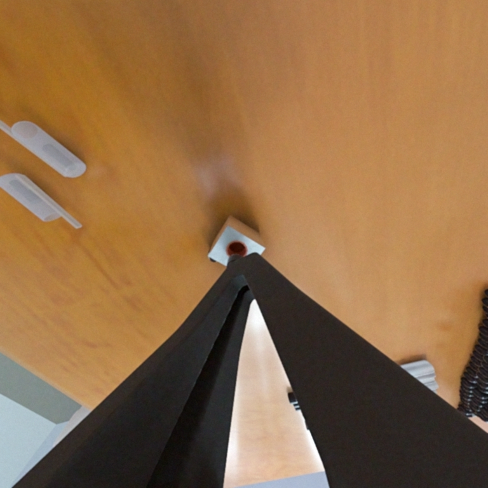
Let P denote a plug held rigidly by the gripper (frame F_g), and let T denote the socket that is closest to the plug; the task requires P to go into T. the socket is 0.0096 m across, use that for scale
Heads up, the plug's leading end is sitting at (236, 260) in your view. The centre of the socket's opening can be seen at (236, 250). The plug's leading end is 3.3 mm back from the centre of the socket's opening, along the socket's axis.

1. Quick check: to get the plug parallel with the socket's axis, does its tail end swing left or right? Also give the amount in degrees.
Hard to tell from this view: somewhere between 28° left and 5° right. A closer look or another angle would help.
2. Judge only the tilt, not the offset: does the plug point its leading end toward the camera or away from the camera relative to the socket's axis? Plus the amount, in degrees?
Unclear from this view: somewhere between 13° toward and 19° away. A closer look or another angle would help.
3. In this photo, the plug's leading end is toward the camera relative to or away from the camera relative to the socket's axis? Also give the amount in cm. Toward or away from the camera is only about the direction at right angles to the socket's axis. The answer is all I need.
Away, 0.40 cm
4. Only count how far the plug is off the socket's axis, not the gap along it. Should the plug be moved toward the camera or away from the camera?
toward the camera
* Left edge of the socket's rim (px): (227, 250)
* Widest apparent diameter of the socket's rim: 19 px
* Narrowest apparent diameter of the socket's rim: 17 px
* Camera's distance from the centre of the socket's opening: 8.1 cm
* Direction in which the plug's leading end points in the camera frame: [0.00, -0.51, 0.86]
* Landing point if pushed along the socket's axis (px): (236, 257)
